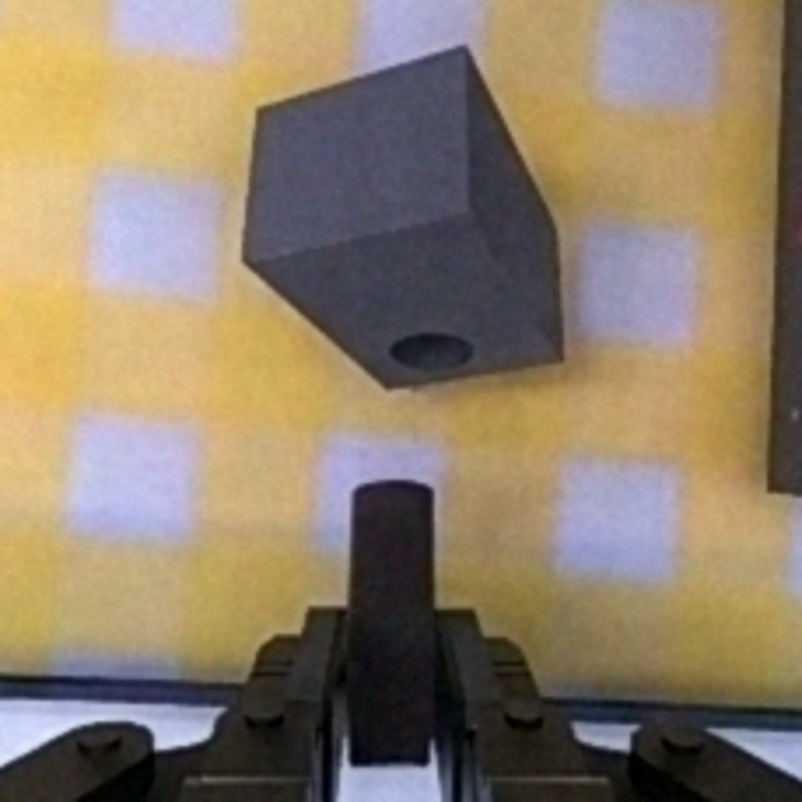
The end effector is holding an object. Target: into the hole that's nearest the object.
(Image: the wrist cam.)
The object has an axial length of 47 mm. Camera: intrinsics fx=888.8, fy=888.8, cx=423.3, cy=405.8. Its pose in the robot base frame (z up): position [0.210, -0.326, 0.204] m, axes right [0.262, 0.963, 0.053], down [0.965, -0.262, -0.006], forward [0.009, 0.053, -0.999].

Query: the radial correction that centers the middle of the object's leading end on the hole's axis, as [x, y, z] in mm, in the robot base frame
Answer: [1.4, 6.8, 1.7]

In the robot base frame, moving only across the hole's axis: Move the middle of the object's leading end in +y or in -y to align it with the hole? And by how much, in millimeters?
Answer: 6.8 mm +y

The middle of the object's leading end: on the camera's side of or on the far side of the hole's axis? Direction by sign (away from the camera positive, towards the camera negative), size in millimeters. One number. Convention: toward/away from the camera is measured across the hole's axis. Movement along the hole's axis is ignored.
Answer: 1.5

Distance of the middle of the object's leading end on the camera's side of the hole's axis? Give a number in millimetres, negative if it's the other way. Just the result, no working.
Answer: -1.5

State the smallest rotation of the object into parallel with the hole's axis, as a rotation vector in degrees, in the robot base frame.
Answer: [2, 5, -1]

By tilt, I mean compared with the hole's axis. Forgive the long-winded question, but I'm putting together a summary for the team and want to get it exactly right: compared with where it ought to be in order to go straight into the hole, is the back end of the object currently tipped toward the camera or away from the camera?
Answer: Toward

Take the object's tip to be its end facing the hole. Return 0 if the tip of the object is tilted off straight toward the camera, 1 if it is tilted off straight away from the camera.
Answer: 1

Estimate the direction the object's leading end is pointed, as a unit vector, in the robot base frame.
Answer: [-0.85, 0.25, -0.46]

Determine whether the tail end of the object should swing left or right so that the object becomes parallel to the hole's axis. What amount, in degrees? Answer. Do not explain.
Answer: 1° left

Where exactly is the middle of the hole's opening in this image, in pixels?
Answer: (431, 352)

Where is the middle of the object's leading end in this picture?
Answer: (392, 491)

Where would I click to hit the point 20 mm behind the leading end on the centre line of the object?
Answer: (391, 599)

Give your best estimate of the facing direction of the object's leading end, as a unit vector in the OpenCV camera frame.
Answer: [-0.01, -0.89, 0.46]

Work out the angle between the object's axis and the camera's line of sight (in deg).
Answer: 68

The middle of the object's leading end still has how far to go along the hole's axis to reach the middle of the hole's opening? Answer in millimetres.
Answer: 27.9 mm

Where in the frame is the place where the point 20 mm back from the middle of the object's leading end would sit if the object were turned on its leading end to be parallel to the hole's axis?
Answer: (389, 601)

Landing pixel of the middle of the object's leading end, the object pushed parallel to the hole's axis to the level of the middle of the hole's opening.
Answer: (396, 355)

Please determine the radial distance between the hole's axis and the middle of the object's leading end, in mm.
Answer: 7.1
